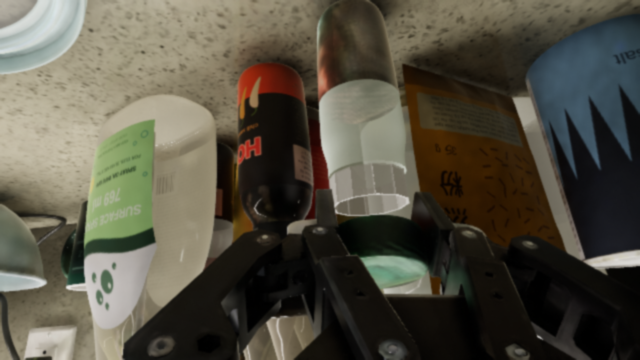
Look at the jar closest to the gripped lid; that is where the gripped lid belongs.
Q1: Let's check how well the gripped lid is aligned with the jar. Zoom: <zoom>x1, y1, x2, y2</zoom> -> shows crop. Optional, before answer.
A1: <zoom>280, 150, 450, 320</zoom>
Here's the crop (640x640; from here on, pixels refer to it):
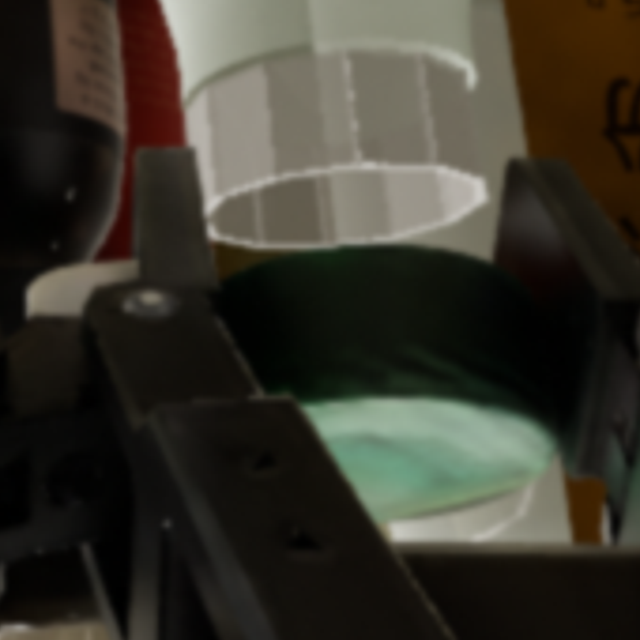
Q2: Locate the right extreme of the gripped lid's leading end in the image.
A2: (540, 311)
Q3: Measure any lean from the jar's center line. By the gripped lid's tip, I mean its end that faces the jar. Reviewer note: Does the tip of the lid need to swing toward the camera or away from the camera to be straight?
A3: The tip needs to swing 14.2° toward the camera.
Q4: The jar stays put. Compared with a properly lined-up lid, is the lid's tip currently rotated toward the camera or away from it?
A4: The tip is rotated 14.2° away from the camera.
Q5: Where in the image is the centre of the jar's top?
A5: (340, 209)
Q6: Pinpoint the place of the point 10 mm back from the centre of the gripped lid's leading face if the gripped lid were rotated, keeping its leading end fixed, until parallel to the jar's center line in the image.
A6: (367, 412)
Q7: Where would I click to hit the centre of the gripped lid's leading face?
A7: (356, 325)
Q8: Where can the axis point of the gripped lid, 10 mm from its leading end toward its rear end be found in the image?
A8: (364, 406)
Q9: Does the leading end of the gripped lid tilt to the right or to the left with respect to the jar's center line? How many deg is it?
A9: 1.1 deg right
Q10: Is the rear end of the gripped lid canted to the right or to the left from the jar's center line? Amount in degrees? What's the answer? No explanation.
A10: 1.1 deg left
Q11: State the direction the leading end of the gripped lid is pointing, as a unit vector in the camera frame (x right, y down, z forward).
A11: [-0.01, -0.83, 0.56]
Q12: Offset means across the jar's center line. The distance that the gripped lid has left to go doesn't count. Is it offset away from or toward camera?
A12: Toward
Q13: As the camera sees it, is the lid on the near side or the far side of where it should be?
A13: the near side
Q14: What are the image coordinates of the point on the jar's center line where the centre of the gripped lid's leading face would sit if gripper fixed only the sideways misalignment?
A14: (355, 331)
